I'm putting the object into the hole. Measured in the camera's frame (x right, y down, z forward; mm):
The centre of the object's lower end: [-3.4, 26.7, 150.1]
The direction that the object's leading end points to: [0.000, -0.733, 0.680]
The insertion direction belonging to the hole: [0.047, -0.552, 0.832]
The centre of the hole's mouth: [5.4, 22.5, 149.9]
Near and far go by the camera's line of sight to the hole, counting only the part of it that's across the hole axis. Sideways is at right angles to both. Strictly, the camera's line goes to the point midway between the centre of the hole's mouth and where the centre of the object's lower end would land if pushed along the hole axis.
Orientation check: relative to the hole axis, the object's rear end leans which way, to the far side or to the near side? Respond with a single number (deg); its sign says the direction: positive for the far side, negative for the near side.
13

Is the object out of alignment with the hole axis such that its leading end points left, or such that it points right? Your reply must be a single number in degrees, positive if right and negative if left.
-3

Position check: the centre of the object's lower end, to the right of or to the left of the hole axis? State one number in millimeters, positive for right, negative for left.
-8.5

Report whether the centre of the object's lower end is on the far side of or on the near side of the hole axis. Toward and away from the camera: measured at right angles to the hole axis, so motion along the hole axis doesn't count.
Far side
